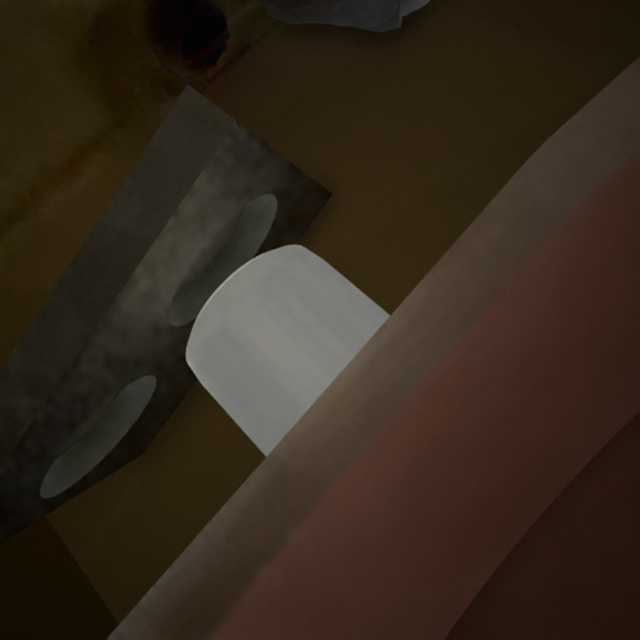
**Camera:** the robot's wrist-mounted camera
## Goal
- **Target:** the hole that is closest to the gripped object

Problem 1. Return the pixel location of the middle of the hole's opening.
(225, 261)
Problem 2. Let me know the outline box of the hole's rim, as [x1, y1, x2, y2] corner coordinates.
[168, 194, 277, 326]
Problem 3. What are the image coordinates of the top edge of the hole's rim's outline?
(276, 198)
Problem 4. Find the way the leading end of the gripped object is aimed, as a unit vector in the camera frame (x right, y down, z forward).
[-0.70, -0.65, 0.30]
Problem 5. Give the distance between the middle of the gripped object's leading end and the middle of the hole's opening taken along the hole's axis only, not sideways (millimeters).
15.3 mm
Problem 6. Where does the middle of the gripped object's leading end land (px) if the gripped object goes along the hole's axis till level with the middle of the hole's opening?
(205, 271)
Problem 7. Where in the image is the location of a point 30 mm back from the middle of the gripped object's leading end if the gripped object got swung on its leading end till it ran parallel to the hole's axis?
(323, 365)
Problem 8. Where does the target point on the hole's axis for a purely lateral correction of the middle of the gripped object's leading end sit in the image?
(262, 291)
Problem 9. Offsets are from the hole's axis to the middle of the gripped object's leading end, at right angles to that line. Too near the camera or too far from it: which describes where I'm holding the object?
Too near the camera.
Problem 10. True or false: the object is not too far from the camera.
True
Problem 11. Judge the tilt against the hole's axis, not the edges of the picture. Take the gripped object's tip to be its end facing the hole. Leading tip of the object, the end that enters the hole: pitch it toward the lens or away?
Toward the lens
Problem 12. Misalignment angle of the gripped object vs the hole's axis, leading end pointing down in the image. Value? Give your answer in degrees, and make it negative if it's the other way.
-5
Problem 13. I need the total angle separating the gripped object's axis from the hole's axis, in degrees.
13°
